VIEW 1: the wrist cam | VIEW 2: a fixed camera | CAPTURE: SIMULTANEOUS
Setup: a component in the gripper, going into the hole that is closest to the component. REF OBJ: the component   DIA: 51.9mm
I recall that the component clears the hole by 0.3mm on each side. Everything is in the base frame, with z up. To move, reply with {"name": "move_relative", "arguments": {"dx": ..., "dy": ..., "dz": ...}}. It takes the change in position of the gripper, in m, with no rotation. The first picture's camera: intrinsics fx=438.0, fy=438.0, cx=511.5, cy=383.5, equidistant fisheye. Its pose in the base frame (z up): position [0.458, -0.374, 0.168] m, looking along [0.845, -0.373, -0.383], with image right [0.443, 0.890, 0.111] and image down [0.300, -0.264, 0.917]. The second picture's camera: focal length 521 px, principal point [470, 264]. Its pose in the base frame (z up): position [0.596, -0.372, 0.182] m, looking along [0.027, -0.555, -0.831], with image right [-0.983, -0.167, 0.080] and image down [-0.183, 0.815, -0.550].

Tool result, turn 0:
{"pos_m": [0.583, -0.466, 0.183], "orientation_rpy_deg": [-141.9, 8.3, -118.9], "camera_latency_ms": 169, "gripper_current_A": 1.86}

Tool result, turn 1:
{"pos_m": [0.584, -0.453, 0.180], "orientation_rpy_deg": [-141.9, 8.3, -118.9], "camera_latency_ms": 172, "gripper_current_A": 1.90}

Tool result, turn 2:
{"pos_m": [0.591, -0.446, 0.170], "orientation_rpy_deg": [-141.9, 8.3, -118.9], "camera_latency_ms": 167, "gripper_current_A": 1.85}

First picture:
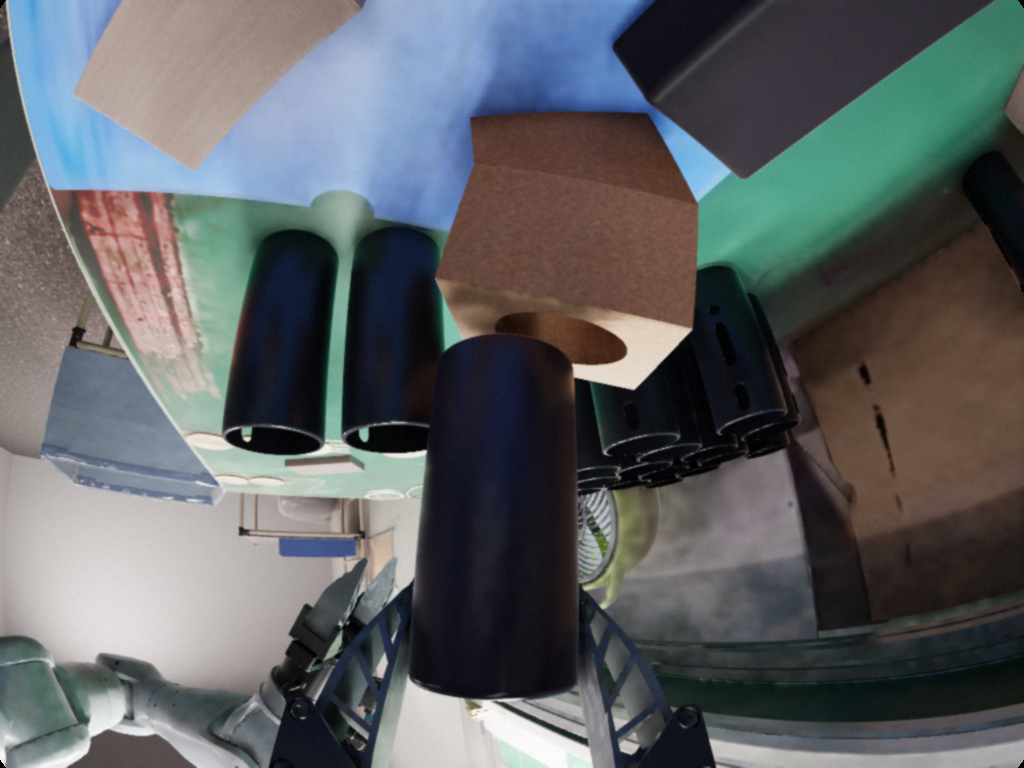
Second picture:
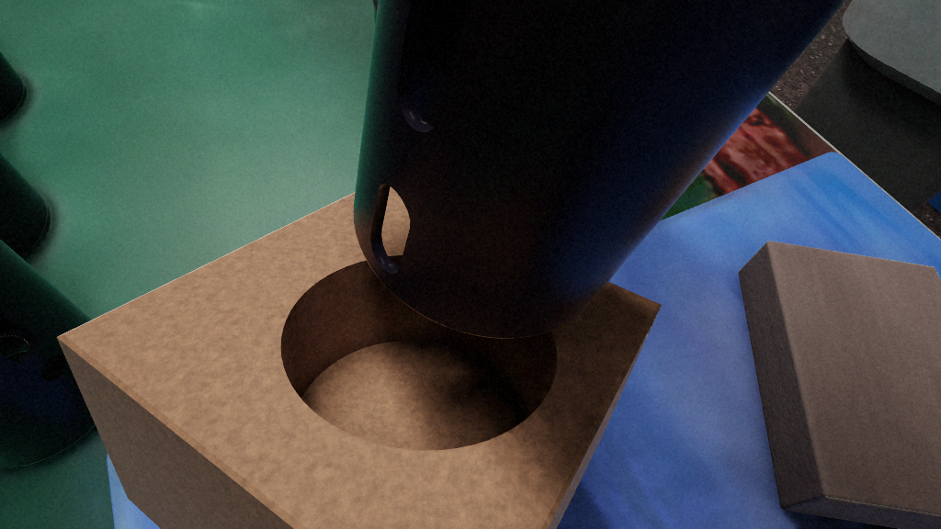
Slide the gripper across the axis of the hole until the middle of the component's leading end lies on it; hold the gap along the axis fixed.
{"name": "move_relative", "arguments": {"dx": 0.008, "dy": 0.016, "dz": 0.006}}
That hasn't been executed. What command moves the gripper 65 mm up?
{"name": "move_relative", "arguments": {"dx": 0.000, "dy": 0.000, "dz": 0.065}}
